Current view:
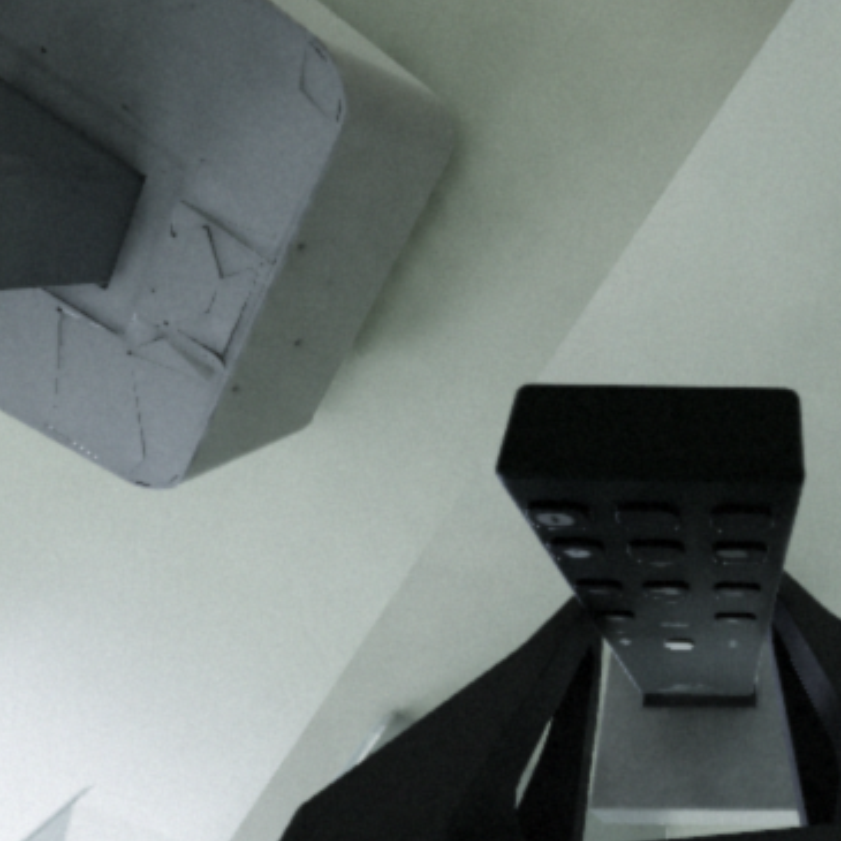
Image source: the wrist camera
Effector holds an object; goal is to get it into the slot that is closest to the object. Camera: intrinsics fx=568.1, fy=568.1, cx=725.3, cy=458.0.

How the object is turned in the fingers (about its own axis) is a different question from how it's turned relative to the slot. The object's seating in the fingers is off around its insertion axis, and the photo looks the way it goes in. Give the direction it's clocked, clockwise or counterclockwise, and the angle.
clockwise, 6°
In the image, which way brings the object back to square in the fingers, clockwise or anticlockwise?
anticlockwise
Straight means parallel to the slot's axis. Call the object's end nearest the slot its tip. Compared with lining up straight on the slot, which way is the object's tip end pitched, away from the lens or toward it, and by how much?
Away from the lens, 8°
